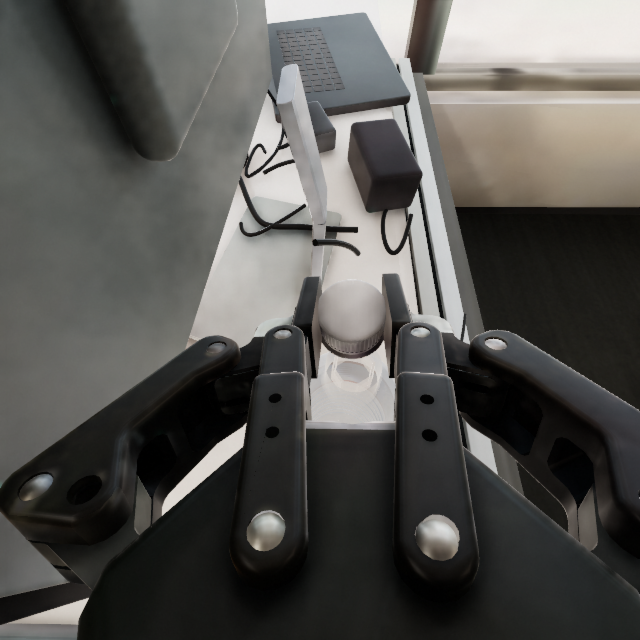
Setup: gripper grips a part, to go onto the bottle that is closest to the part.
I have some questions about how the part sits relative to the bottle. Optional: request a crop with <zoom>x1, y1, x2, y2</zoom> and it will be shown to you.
<zoom>290, 270, 440, 420</zoom>
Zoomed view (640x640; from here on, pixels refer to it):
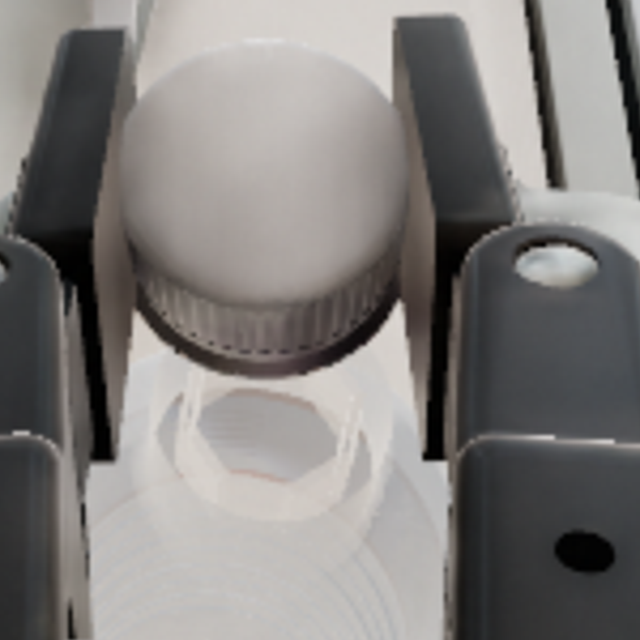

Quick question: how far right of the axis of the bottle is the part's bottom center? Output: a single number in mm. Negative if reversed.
-3.6

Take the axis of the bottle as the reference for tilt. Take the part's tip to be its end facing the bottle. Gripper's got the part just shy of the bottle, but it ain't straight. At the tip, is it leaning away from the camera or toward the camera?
Away

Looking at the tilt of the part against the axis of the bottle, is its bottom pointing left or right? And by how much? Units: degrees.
4 degrees right

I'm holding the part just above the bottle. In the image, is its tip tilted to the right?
Yes
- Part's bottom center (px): [264, 242]
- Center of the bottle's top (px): [271, 407]
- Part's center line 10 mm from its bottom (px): [262, 196]
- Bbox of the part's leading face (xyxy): [118, 113, 412, 382]
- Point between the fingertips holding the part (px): [262, 109]
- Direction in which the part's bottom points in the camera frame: [0.09, 0.42, 0.90]
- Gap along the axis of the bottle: 36.6 mm
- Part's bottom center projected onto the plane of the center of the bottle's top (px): [240, 402]
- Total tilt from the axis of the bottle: 8 degrees
